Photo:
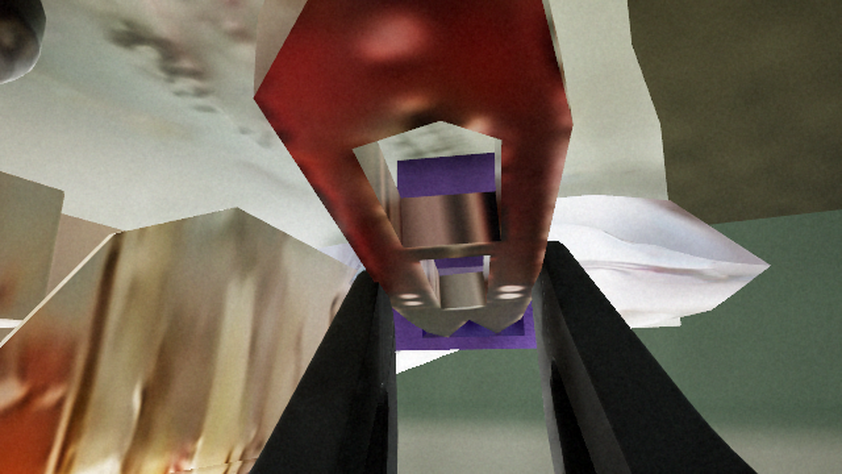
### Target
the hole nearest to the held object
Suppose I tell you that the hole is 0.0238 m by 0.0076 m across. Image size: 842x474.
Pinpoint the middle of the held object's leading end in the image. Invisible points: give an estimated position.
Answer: (470, 323)

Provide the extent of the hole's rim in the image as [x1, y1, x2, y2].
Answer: [420, 302, 524, 338]

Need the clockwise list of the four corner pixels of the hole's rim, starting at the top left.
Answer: (420, 306), (522, 302), (524, 335), (422, 338)

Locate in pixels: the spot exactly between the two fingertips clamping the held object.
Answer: (460, 281)

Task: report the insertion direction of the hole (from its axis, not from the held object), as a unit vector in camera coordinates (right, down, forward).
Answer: [0.18, -0.06, 0.98]

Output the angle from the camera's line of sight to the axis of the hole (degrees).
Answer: 13

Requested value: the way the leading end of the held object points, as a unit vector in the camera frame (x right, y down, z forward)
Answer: [0.12, 0.32, 0.94]

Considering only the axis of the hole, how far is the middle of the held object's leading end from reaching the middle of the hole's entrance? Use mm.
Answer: Can't tell exactly when looking along the axis: about 0 to 10 mm. A look from the side would settle it.

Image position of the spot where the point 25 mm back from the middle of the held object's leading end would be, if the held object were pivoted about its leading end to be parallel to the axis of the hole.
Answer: (457, 352)

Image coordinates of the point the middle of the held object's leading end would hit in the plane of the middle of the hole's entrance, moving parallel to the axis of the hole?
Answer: (471, 319)

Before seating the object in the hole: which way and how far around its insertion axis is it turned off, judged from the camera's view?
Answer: counterclockwise 3°

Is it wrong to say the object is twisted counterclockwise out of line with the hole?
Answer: No

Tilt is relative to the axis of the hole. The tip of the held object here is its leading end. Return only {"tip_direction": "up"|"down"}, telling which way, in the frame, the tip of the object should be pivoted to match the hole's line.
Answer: {"tip_direction": "up"}

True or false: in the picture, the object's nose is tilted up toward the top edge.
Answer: False

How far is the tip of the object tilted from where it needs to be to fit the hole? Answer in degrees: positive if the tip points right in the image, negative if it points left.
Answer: -3°

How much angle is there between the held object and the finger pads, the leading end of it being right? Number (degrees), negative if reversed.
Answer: 2

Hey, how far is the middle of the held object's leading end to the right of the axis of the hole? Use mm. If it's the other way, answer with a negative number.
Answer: 0.0

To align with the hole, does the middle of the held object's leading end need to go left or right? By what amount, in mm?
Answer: 0.0 mm

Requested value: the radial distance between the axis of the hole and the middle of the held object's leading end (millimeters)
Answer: 0.2
